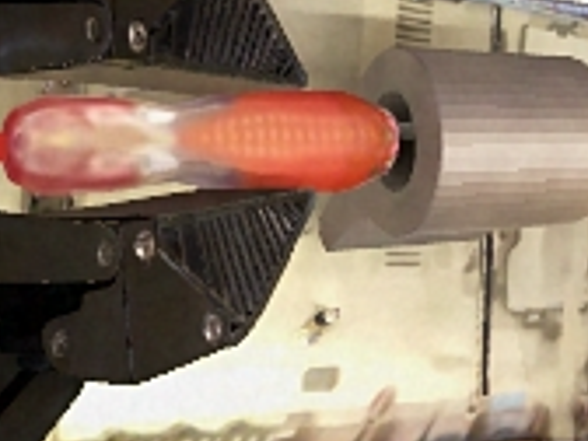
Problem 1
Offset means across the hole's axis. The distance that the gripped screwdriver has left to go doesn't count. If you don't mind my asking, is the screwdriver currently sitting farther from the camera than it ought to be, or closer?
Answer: closer
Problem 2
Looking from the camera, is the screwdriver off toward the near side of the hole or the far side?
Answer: Near side
